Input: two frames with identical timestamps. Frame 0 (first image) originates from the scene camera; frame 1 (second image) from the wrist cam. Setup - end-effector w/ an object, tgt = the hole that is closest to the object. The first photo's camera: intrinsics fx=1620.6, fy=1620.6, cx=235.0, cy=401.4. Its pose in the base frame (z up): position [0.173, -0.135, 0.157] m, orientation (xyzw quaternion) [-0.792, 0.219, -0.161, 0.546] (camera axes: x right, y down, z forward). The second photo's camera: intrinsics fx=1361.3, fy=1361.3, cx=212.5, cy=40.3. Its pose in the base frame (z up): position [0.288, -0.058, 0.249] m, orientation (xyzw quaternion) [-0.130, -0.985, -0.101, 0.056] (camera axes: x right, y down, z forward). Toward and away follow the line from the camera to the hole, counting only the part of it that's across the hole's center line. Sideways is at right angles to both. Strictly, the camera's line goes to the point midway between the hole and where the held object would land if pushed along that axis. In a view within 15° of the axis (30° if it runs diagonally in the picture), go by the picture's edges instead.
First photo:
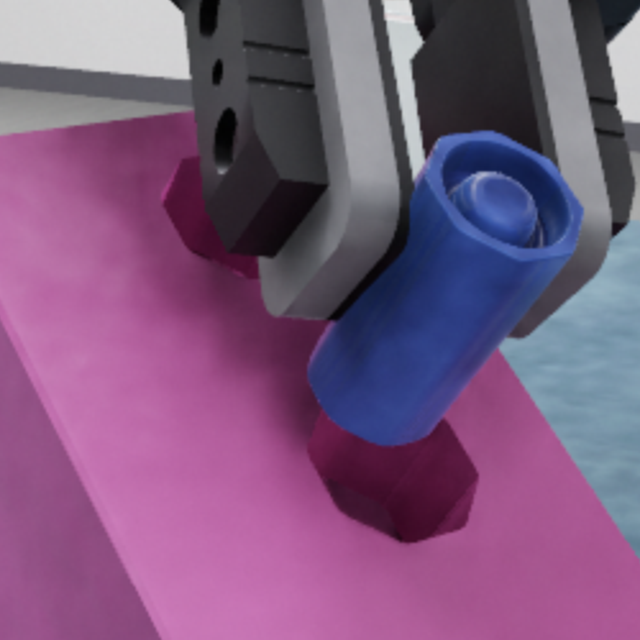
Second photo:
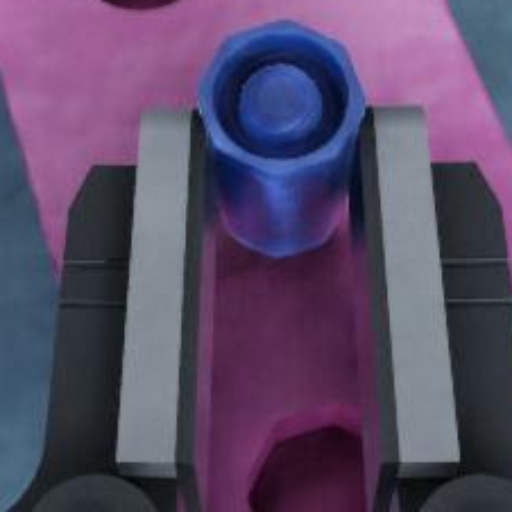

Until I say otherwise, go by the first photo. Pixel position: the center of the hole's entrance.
(394, 463)
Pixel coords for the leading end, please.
(373, 387)
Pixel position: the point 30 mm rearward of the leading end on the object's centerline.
(501, 200)
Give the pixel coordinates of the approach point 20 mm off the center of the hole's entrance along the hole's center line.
(471, 355)
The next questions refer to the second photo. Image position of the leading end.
(280, 193)
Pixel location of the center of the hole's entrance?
(230, 195)
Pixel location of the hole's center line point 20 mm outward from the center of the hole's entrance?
(226, 142)
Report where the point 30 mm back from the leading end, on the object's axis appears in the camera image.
(280, 98)
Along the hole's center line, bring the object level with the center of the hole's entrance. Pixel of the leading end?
(279, 217)
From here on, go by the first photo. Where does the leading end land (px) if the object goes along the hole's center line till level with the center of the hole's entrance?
(339, 439)
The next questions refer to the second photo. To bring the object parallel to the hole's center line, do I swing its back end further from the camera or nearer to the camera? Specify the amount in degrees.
nearer, 1°
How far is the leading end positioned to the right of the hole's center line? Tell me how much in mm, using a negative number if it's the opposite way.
+6
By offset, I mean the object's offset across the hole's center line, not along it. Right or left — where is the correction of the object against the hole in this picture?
Left
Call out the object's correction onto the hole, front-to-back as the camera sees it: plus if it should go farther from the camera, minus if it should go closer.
+3 mm
